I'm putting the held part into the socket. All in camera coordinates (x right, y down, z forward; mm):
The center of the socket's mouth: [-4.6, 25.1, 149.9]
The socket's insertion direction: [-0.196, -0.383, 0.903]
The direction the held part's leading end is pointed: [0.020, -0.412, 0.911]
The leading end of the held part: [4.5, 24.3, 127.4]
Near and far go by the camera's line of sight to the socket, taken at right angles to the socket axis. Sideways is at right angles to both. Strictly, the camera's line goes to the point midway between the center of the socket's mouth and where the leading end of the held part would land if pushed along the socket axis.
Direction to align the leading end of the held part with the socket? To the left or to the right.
left
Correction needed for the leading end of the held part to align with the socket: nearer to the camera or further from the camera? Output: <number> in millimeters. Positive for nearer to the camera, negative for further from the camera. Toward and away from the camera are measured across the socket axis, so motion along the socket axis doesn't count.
-7.7
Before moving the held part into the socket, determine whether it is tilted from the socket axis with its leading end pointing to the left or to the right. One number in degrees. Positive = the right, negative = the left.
+12
